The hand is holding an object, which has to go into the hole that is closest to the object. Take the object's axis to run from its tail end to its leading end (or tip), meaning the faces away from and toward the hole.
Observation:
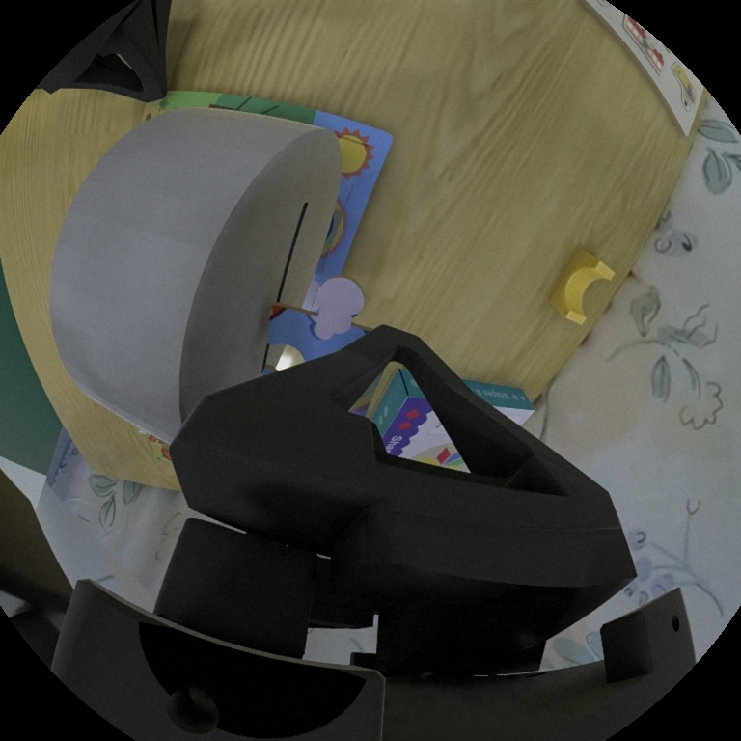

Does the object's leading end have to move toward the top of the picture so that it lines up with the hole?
yes
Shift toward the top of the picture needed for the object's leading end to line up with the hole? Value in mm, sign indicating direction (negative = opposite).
+20.1
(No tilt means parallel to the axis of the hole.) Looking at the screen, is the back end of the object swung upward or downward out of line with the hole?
upward
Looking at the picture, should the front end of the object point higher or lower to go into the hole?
higher
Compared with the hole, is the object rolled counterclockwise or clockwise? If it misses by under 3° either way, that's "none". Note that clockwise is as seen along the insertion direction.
none
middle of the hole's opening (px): (278, 299)
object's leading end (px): (266, 354)
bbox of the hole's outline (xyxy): [260, 201, 308, 375]
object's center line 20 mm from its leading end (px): (318, 368)
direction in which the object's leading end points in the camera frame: [-0.95, -0.27, -0.13]
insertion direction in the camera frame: [-0.92, -0.36, -0.14]
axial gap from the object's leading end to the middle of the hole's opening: 3.4 mm
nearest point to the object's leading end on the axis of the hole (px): (286, 302)
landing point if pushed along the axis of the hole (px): (257, 350)
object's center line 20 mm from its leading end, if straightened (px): (316, 373)
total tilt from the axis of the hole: 6°
